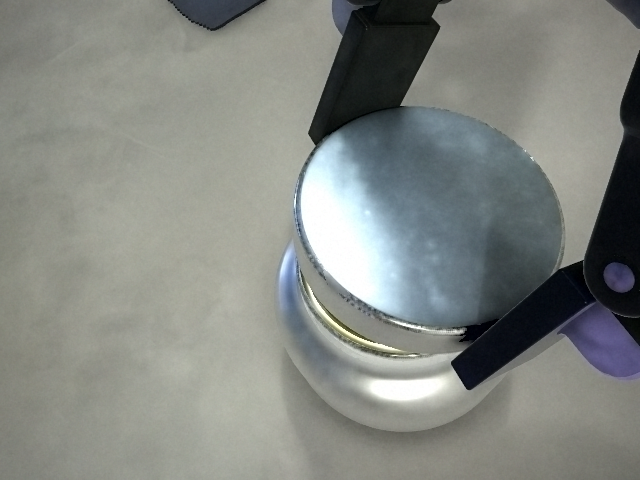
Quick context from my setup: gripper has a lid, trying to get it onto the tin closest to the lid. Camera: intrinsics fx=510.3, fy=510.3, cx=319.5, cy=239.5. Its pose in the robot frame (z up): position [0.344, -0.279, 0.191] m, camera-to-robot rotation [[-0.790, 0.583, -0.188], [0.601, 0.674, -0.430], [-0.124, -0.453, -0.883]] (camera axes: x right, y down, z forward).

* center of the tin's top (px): [399, 253]
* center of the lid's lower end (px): [418, 232]
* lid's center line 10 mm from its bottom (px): [427, 211]
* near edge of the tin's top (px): [391, 358]
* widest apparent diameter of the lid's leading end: 255 px
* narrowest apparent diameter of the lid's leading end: 211 px
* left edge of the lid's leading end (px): [294, 214]
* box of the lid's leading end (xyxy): [293, 137, 543, 354]
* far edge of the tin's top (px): [405, 165]
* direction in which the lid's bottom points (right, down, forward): [-0.05, 0.50, 0.87]
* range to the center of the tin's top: 14.4 cm
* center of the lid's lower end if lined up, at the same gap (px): [399, 231]
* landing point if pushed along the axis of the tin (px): [415, 254]
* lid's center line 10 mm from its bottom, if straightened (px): [419, 213]
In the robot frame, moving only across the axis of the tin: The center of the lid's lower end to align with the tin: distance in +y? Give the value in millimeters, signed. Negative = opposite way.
-3.3
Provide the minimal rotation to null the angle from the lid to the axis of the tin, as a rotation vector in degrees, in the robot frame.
[4, 10, 0]
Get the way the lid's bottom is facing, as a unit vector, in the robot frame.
[0.17, -0.06, -0.98]
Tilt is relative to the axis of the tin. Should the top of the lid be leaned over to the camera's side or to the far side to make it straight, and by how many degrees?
To the camera's side, 4 degrees.
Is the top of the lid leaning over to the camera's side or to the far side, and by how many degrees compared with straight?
To the far side, 4 degrees.
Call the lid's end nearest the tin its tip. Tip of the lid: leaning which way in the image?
Left
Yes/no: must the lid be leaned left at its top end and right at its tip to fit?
yes
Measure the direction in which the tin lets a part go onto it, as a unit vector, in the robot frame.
[0.00, 0.00, -1.00]
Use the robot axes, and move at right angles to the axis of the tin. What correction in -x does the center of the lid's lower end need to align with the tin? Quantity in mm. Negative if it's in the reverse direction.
-3.2
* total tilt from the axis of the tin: 10°
